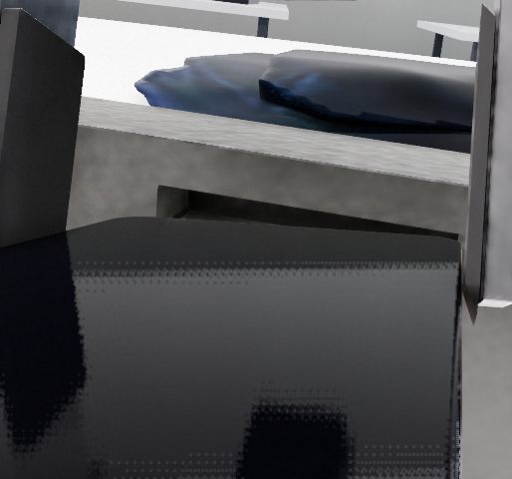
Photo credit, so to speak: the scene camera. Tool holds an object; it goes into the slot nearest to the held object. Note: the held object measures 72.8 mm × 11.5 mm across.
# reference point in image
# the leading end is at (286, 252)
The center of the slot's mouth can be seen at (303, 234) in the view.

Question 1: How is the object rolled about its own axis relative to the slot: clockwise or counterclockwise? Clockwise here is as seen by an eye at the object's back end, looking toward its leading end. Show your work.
Across its leading end, its midline runs from (285, 279) to (287, 225)
Matched to the slot, that would run from (282, 278) to (289, 225)
So it's rolled about 6° counterclockwise
Answer: counterclockwise

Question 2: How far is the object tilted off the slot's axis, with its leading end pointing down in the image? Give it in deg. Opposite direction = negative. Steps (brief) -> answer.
Leading end at (286, 252)
50 mm back along its center line: (207, 307)
If it were straight, that would be at (212, 357)
The difference has a component of 47.4 px up in the image
At about 6.23 px/mm, that's 47.4 / 6.23 = 7.6 mm
Its back end leans asin(7.6 / 50) = 9° that way, so its leading end points down in the image
Answer: 9

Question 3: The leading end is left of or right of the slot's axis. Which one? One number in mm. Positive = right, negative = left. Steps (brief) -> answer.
Leading end at (286, 252), slot at (303, 234)
Gap along the axis ≈ 20.0 mm
Pushed straight in, it lands at (304, 226)
Its miss has a component of 1.0 px right
Scale that way ≈ 4.13 px/mm
Offset = 1.0 / 4.13 = 0.2 mm
Answer: 0.2

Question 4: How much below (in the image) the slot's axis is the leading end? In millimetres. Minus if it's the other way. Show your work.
Leading end at (286, 252), slot at (303, 234)
Gap along the axis ≈ 20.0 mm
Pushed straight in, it lands at (304, 226)
Its miss has a component of 8.1 px up in the image
Scale that way ≈ 4.04 px/mm
Offset = 8.1 / 4.04 = 2.0 mm
Answer: -2.0

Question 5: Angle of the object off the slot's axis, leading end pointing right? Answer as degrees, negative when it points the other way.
1
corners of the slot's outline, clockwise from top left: (157, 184), (464, 234), (454, 285), (155, 233)
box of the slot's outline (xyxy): [155, 184, 464, 285]
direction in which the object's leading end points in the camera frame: [0.19, -0.15, 0.97]
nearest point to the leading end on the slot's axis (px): (285, 261)
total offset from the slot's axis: 2.0 mm
